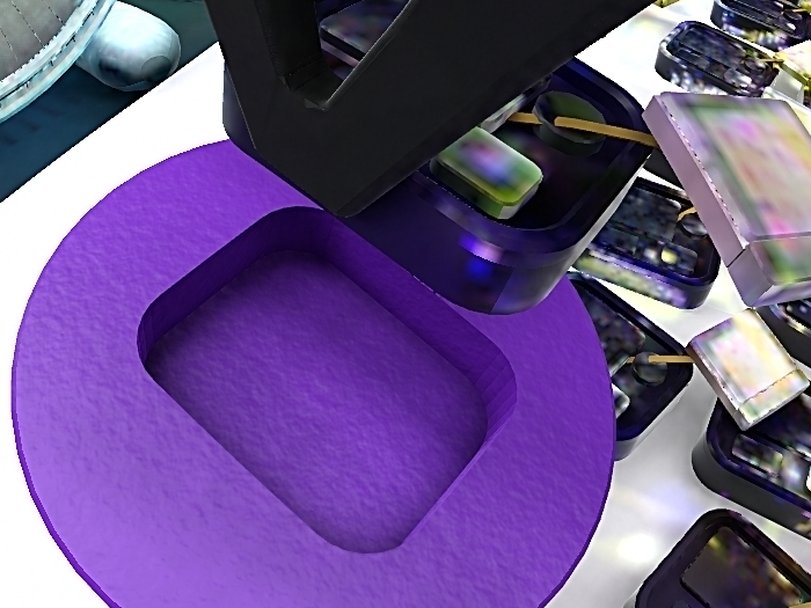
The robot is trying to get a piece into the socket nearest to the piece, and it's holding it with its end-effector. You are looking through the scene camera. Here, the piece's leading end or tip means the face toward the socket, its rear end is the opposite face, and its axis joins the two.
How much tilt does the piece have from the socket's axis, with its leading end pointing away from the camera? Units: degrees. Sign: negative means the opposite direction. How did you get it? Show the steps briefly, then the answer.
If it were straight, the piece would be seen about 48° from end-on
It's seen about 50° from end-on
Its rear end leans 50 - 48 = 2° further from the camera, so its leading end points nearer to the camera
So: -2
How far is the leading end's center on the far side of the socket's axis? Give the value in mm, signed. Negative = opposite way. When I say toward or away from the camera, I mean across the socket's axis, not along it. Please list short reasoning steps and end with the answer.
Leading end at [429, 148], socket at [333, 360]
Gap along the axis ≈ 28.1 mm
Pushed straight in, it lands at [381, 266]
Its miss has a component of 105.1 px further from the camera
Scale that way ≈ 5.33 px/mm
Offset = 105.1 / 5.33 = 19.7 mm
So: 19.7
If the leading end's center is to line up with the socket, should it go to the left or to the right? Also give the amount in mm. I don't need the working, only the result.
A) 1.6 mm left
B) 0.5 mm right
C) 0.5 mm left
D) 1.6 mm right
A
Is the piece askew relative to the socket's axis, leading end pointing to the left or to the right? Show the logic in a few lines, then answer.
Leading end at [429, 148]
10 mm back along its center line: [448, 90]
If it were straight, that would be at [451, 93]
The difference has a component of 4.3 px to the left
At about 8.1 px/mm, that's 4.3 / 8.1 = 0.5 mm
Its rear end leans asin(0.5 / 10) = 3° that way, so its leading end points to the right
So: right
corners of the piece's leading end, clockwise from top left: [191, 121], [377, 18], [637, 183], [502, 350]
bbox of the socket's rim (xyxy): [108, 187, 539, 584]
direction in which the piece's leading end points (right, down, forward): [-0.14, 0.53, 0.84]
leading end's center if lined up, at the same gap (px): [375, 249]
